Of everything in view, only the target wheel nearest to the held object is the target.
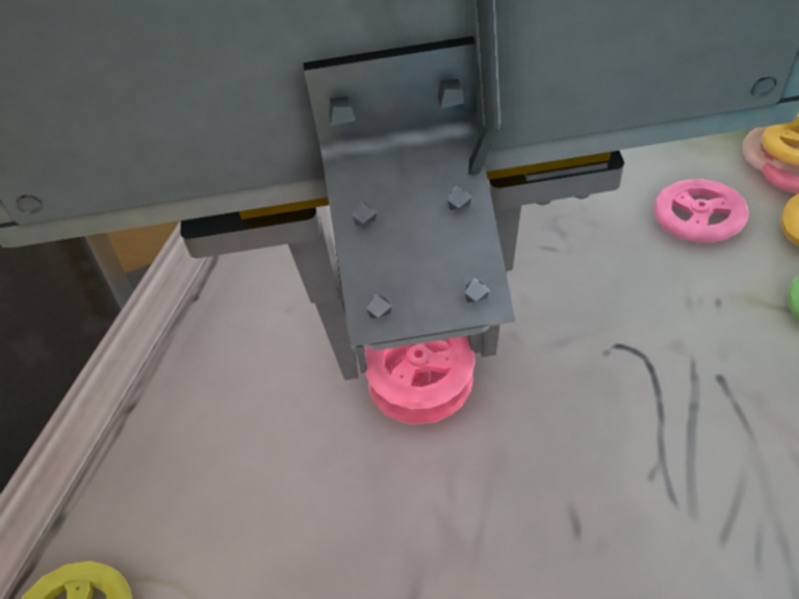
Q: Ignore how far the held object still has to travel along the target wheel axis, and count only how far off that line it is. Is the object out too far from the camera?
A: No

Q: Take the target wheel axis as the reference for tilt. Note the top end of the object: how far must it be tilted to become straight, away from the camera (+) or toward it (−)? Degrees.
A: 8°
